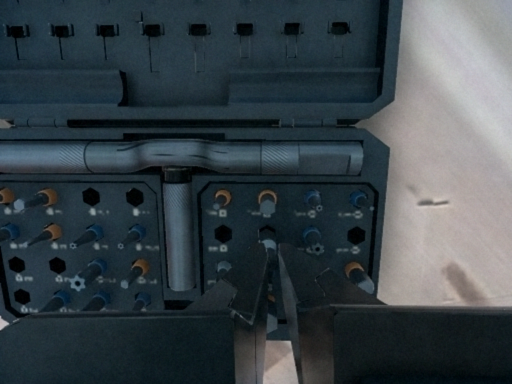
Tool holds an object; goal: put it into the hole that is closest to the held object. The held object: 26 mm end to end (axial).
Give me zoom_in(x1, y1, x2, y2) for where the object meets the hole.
zoom_in(200, 210, 300, 310)
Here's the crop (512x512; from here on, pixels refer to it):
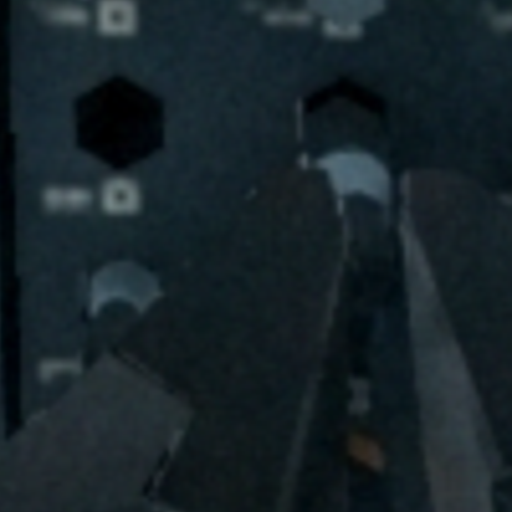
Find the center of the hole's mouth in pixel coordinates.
(344, 125)
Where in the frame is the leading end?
(340, 135)
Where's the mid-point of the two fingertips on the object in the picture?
(355, 258)
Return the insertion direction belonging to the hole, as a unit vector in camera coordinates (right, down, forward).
[0.04, -0.19, 0.98]
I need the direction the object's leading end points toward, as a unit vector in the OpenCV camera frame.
[-0.03, -0.27, 0.96]
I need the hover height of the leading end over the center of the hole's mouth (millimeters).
0.6 mm
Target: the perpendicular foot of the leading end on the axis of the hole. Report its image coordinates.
(344, 128)
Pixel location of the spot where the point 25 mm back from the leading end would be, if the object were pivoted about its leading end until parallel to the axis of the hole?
(339, 271)
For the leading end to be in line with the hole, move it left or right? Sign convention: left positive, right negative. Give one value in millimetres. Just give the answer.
-0.3
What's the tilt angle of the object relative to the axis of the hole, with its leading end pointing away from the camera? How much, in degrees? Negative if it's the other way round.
-5
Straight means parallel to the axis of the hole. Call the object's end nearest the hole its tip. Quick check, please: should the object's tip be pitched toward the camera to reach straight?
No
